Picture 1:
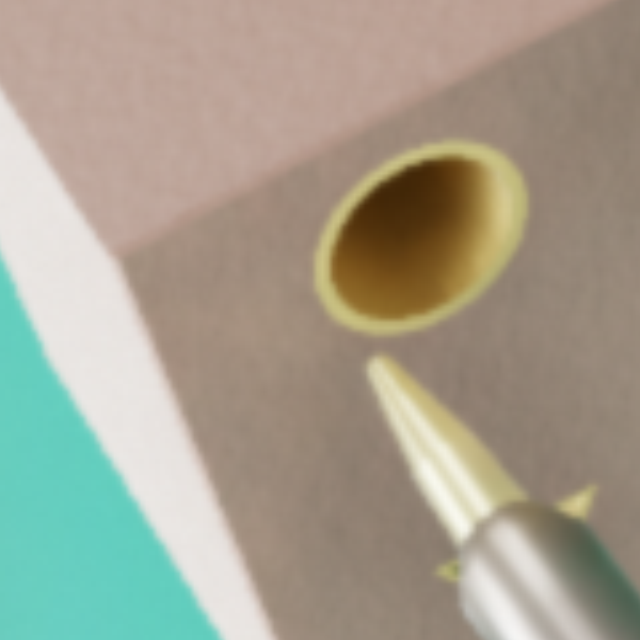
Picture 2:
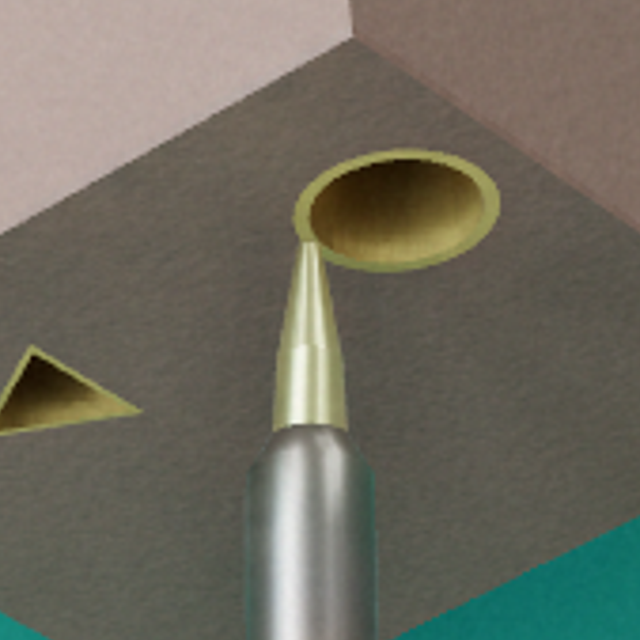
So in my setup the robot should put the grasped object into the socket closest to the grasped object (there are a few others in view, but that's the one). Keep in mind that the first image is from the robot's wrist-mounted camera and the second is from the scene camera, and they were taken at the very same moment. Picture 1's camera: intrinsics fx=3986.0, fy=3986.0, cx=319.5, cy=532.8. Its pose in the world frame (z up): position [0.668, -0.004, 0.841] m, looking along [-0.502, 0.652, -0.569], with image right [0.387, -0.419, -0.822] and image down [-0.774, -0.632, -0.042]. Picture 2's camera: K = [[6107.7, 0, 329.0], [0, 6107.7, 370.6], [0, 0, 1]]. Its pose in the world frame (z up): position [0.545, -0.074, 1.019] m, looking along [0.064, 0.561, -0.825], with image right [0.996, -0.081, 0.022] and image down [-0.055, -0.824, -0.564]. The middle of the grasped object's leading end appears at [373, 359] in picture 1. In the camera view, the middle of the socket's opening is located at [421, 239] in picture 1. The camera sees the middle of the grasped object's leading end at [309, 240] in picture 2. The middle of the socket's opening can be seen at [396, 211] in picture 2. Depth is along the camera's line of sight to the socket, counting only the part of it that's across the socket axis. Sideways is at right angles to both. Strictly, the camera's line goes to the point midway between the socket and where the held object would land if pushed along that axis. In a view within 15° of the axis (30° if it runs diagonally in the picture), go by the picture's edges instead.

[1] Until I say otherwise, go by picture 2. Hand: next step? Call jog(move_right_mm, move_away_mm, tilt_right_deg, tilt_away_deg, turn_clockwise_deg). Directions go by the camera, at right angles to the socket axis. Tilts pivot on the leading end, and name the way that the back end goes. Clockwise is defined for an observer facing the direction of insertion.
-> jog(5.5, 2.7, 5, -6, 0)
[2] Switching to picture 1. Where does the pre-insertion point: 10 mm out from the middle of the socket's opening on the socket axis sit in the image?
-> [504, 351]
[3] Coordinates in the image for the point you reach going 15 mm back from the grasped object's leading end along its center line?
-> [514, 551]
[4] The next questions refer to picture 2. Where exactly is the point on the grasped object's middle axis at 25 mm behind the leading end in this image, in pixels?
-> [310, 611]
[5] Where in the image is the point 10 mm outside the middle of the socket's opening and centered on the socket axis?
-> [411, 345]
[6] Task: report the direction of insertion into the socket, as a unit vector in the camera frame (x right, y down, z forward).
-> [-0.08, -0.82, 0.56]
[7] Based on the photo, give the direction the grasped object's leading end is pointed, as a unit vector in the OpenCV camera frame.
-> [-0.01, -0.88, 0.47]
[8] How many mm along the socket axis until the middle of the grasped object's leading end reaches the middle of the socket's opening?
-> 3.4 mm
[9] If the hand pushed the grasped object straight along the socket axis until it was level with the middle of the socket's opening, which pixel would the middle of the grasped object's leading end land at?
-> [304, 195]
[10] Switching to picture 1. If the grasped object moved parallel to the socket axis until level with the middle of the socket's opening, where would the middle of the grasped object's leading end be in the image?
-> [346, 321]
